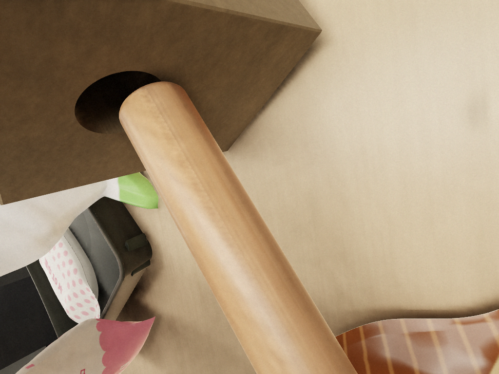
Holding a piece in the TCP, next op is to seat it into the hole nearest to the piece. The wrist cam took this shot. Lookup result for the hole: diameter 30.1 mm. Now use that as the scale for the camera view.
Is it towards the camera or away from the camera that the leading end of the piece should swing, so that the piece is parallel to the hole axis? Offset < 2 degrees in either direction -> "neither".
neither
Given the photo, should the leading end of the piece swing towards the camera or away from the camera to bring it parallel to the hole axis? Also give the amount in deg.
1 degree away
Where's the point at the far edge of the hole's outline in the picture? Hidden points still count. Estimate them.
(138, 126)
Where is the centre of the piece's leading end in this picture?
(152, 104)
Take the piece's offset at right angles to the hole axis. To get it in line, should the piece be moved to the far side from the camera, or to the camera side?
To the camera side, 3.0 mm.
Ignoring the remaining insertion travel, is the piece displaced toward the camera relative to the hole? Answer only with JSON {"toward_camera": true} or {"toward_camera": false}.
{"toward_camera": false}
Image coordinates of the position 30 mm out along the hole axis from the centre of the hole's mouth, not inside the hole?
(164, 179)
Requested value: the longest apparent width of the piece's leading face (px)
71
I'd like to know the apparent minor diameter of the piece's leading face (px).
42
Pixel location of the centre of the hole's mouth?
(124, 105)
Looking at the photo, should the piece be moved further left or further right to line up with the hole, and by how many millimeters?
Further left, 8.4 mm
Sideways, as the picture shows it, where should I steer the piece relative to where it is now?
Further left
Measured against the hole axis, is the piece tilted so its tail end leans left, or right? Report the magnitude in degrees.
0 degrees
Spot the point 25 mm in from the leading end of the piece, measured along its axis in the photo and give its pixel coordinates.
(185, 162)
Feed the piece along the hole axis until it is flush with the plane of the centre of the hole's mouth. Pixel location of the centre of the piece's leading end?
(149, 100)
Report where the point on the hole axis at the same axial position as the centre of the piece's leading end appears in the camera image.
(126, 109)
